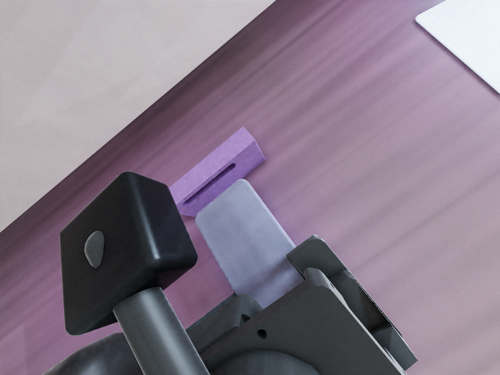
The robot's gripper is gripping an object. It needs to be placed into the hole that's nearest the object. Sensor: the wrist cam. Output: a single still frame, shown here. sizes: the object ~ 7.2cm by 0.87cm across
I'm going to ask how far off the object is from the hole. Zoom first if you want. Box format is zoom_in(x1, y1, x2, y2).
zoom_in(120, 135, 360, 375)
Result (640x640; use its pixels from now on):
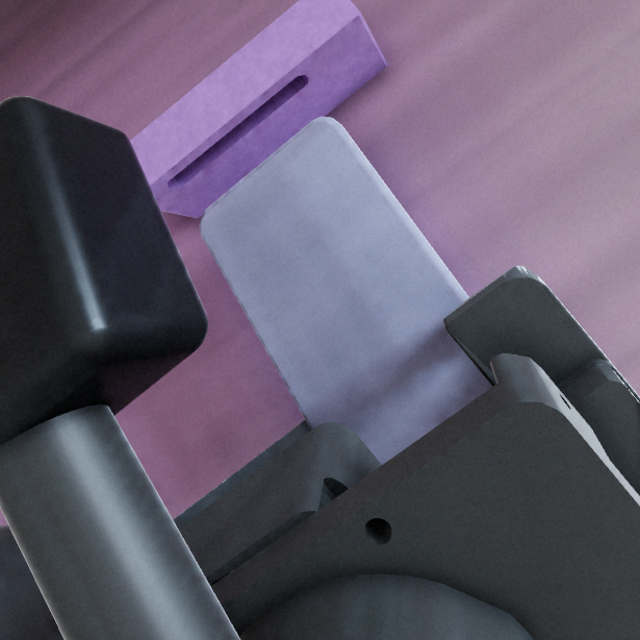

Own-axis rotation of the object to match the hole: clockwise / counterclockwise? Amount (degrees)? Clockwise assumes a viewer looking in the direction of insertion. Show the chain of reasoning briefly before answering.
Across its leading end, its midline runs from (201, 215) to (322, 114)
Matched to the hole, that would run from (197, 214) to (324, 116)
So it's rolled about 5° counterclockwise
So: clockwise, 5 degrees

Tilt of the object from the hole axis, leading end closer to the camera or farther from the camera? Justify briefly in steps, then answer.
Leading end at (260, 166)
50 mm back along its center line: (329, 273)
If it were straight, that would be at (328, 271)
The difference has a component of 2.0 px farther from the camera
At about 0.56 px/mm, that's 2.0 / 0.56 = 3.6 mm
Its rear end leans asin(3.6 / 50) = 4° that way, so its leading end points closer to the camera
So: closer

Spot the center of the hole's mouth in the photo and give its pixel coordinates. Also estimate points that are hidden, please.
(238, 132)

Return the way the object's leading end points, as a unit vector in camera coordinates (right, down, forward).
[-0.56, -0.76, 0.32]

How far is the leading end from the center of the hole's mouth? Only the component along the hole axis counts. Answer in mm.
18.2 mm

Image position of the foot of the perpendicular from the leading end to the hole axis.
(259, 166)

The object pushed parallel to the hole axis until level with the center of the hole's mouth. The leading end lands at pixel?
(238, 132)

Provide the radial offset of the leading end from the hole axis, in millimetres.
0.3 mm
